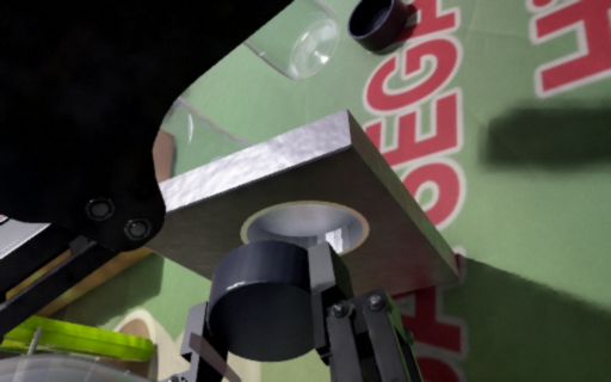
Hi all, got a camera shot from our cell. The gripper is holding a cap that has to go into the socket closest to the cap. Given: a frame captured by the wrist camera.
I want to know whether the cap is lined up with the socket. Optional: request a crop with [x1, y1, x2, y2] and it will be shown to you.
[50, 82, 350, 382]
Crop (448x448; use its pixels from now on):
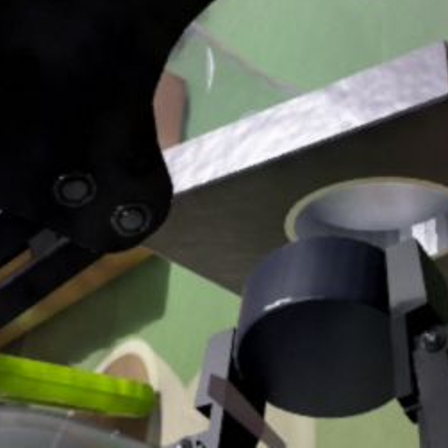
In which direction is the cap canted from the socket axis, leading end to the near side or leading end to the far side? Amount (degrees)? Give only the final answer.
Far side, 22 degrees
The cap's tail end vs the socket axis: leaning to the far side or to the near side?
Near side
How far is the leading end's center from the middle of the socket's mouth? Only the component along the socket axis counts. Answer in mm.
25 mm
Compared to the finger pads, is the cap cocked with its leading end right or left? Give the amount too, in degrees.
0 degrees
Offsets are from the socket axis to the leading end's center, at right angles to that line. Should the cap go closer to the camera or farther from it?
Farther
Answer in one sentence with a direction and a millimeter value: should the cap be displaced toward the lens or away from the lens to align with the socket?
It should be displaced 10 mm away from the lens.
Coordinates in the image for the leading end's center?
(330, 302)
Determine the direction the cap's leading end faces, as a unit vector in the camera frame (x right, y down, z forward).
[-0.02, -0.57, 0.82]
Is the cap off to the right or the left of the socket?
It's off to the left.
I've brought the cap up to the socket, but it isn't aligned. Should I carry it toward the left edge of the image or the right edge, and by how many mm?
The right edge, 13 mm
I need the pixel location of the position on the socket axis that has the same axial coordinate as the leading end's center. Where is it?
(385, 317)
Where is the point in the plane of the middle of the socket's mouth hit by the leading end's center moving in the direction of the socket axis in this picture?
(330, 209)
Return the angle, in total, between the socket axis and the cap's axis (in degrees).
22 degrees
